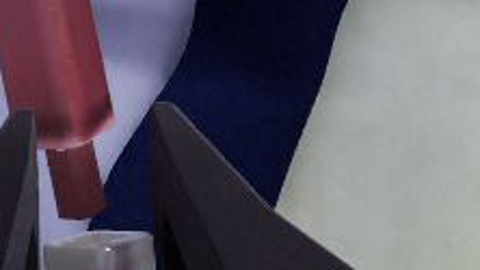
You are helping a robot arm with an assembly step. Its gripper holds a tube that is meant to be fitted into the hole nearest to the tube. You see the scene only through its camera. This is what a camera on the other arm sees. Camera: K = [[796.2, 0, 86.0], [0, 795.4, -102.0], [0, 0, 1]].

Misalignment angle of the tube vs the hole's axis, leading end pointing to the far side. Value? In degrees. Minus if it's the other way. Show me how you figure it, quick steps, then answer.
If it were straight, the tube would be seen about 84° from end-on
It's seen about 70° from end-on
Its tail end leans 84 - 70 = 14° to the near side, so its leading end points to the far side
So: 14

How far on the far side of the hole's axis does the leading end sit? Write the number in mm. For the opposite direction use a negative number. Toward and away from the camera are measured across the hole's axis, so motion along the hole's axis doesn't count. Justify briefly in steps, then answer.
Leading end at (82, 210), hole at (98, 237)
Gap along the axis ≈ 2.8 mm
Pushed straight in, it lands at (83, 230)
Its miss has a component of 8.2 px to the far side
Scale that way ≈ 1.04 px/mm
Offset = 8.2 / 1.04 = 7.9 mm
So: 7.9

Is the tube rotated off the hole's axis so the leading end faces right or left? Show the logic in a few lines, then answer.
Leading end at (82, 210)
30 mm back along its center line: (40, 9)
If it were straight, that would be at (67, 6)
The difference has a component of 25.6 px left
At about 6.61 px/mm, that's 25.6 / 6.61 = 3.9 mm
Its tail end leans asin(3.9 / 30) = 7° that way, so its leading end points right
So: Right

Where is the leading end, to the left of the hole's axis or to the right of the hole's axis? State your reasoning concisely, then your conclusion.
Leading end at (82, 210), hole at (98, 237)
Gap along the axis ≈ 2.8 mm
Pushed straight in, it lands at (83, 230)
Its miss has a component of 13.8 px left
Scale that way ≈ 7.12 px/mm
Offset = 13.8 / 7.12 = 1.9 mm
So: Left

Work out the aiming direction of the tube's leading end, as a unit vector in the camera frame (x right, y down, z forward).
[0.20, 0.98, -0.02]
